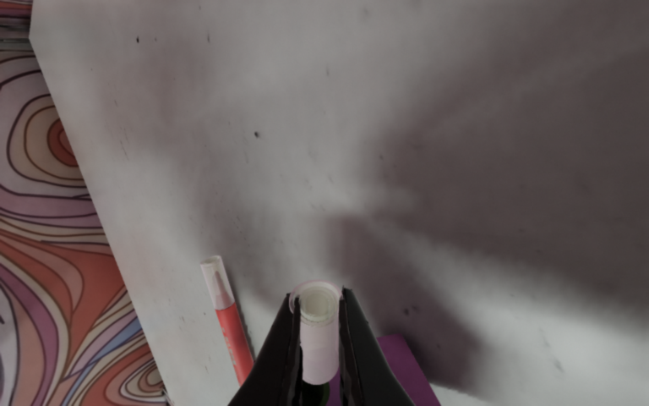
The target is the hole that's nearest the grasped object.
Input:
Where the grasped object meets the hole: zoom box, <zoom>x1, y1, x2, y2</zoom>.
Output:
<zoom>170, 206, 370, 406</zoom>
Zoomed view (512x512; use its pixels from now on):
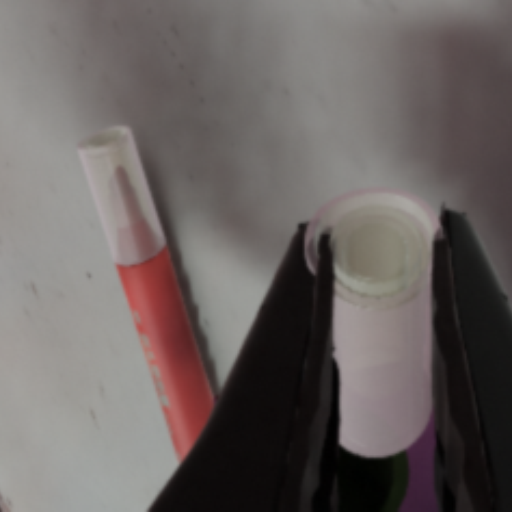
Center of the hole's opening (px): x=333, y=471
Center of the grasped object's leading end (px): x=376, y=397
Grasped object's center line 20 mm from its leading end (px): x=375, y=321
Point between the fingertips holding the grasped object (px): x=379, y=250
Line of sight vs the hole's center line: 35°
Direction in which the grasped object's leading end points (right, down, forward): [-0.01, 0.77, 0.64]
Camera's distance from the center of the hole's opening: 12.9 cm
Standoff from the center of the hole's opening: 8.2 mm
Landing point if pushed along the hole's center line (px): x=376, y=438

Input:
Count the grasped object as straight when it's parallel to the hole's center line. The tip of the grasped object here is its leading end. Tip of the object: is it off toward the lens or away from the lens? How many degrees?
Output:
Away from the lens, 14°

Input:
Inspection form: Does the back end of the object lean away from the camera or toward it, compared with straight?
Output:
The back end leans 14° toward the camera.

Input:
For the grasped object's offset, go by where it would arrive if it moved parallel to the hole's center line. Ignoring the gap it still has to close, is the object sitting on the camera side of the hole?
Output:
No

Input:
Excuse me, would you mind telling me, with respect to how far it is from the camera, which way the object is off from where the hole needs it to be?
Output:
Too far from the camera
